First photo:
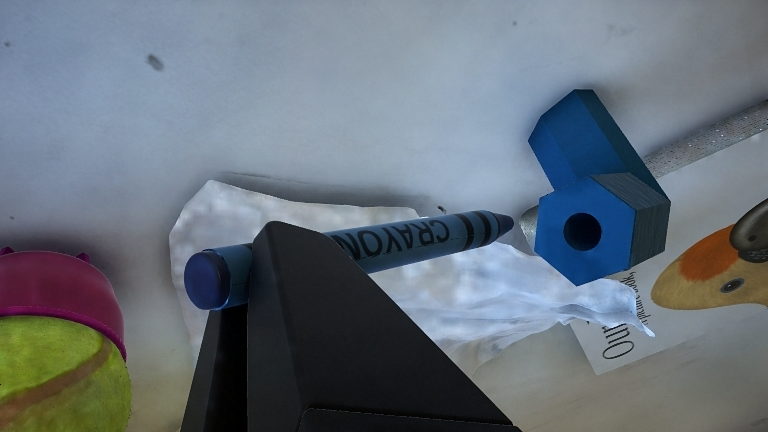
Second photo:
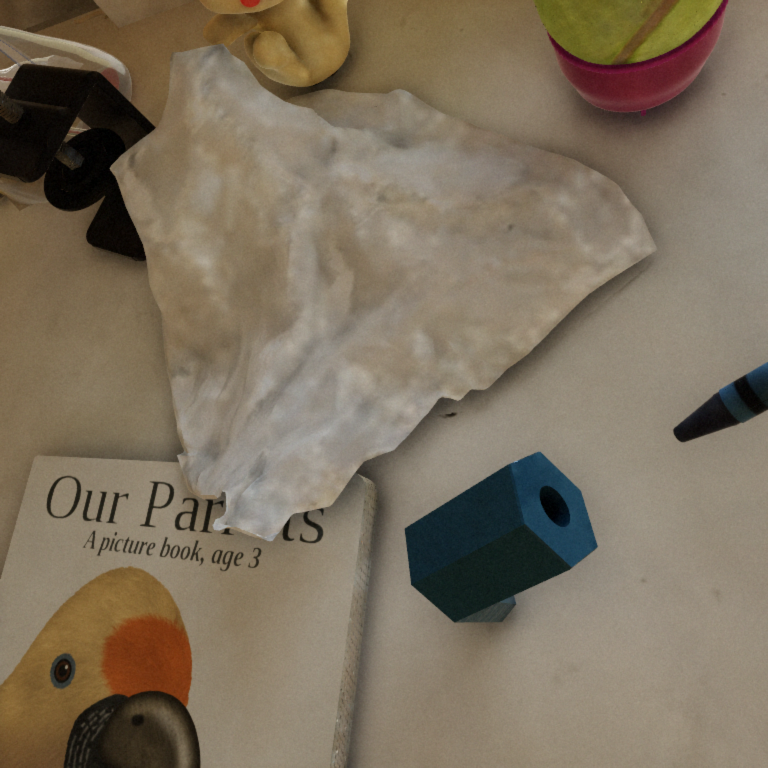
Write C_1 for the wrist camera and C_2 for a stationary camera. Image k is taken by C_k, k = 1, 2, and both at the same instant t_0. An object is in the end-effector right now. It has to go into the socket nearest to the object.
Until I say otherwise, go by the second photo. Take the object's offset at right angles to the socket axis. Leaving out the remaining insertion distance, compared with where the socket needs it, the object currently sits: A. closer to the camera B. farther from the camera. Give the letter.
B

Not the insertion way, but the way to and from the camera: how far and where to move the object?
8.5 mm closer to the camera

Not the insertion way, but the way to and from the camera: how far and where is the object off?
8.5 mm too far from the camera

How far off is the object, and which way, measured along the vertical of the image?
0.7 mm toward the top

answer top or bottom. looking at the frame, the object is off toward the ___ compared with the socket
top
